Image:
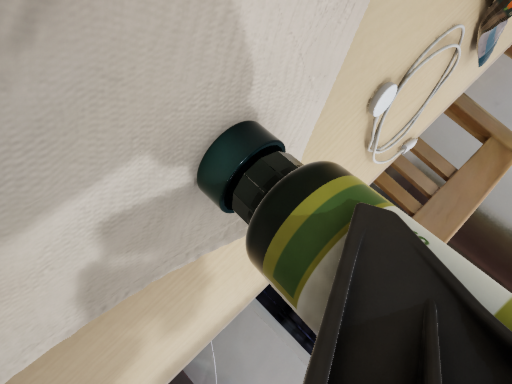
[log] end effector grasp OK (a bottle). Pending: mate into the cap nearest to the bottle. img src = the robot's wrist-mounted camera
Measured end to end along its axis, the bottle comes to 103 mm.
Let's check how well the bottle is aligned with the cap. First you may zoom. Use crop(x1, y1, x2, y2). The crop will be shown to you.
crop(190, 90, 380, 280)
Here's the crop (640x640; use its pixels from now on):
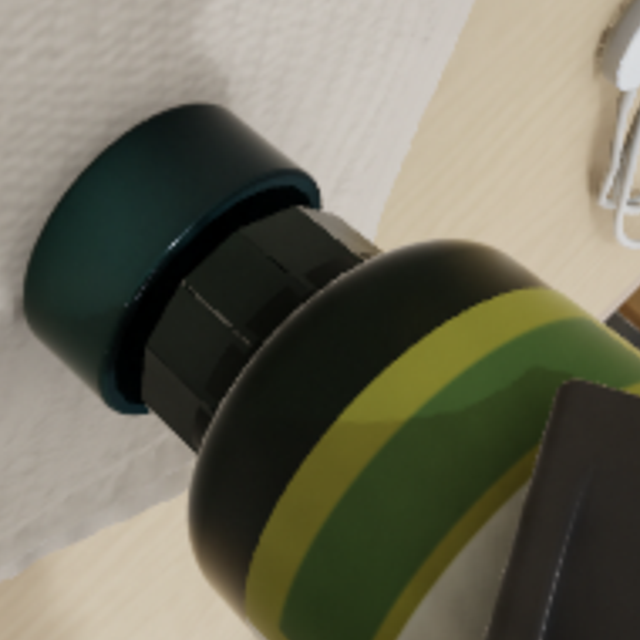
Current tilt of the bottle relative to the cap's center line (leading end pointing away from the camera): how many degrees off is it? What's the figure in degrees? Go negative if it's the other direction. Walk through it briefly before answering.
If it were straight, the bottle would be seen about 68° from end-on
It's seen about 58° from end-on
Its tail end leans 68 - 58 = 10° nearer to the camera, so its leading end points further from the camera
So: 10
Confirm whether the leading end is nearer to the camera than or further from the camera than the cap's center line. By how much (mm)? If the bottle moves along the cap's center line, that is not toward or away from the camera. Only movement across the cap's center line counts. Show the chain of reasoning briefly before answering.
Leading end at (250, 322), cap at (216, 298)
Gap along the axis ≈ 7.6 mm
Pushed straight in, it lands at (207, 285)
Its miss has a component of 15.3 px nearer to the camera
Scale that way ≈ 3.26 px/mm
Offset = 15.3 / 3.26 = 4.7 mm
So: Nearer, 4.7 mm
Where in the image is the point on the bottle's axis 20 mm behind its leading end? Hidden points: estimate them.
(361, 422)
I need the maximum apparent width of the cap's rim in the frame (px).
274 px
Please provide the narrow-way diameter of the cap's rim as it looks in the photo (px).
111 px
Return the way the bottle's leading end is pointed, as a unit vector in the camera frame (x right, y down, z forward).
[-0.62, -0.57, 0.54]
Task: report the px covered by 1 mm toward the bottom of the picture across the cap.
7.9
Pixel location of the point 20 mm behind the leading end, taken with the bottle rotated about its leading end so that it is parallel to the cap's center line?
(370, 428)
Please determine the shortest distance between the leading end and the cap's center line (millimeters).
4.7 mm
